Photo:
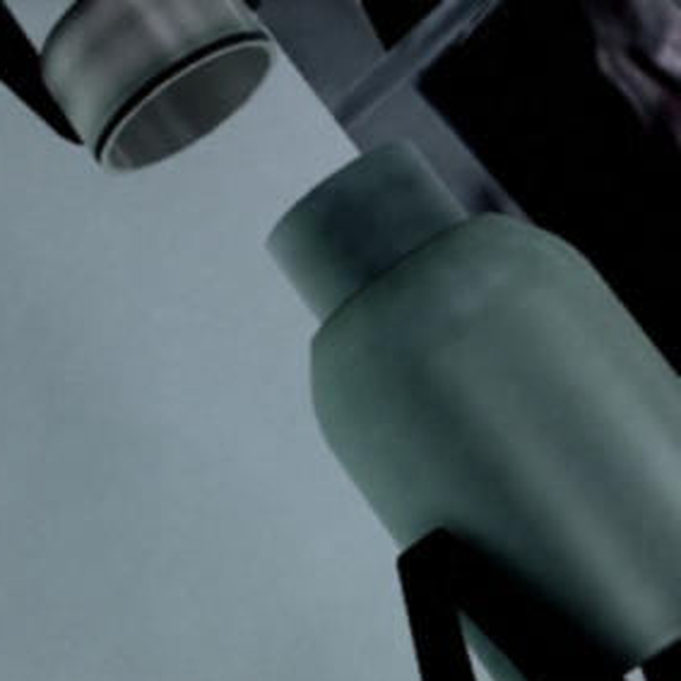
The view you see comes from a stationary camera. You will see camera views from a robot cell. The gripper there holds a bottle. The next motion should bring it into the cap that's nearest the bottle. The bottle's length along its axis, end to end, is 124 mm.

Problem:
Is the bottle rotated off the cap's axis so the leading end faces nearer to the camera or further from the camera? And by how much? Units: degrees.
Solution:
0°
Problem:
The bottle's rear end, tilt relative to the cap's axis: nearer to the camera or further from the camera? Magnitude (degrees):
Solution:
0°
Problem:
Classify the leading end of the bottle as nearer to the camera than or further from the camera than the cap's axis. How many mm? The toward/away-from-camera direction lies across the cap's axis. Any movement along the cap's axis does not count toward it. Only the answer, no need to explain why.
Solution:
Nearer, 2.8 mm
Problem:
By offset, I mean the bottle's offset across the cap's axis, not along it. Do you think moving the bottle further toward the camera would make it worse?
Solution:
Yes
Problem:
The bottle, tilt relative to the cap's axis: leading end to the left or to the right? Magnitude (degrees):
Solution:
Left, 1°
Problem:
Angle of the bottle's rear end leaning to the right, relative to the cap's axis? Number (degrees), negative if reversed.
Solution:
1
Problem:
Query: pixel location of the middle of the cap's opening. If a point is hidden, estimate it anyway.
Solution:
[189, 109]
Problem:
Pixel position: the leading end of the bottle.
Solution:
[339, 197]
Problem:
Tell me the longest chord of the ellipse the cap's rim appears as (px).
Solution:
193 px
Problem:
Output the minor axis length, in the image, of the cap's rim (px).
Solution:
62 px
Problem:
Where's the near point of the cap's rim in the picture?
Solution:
[168, 83]
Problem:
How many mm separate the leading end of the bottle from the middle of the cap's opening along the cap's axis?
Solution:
40.3 mm
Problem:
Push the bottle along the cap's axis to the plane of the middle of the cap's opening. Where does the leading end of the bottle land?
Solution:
[245, 64]
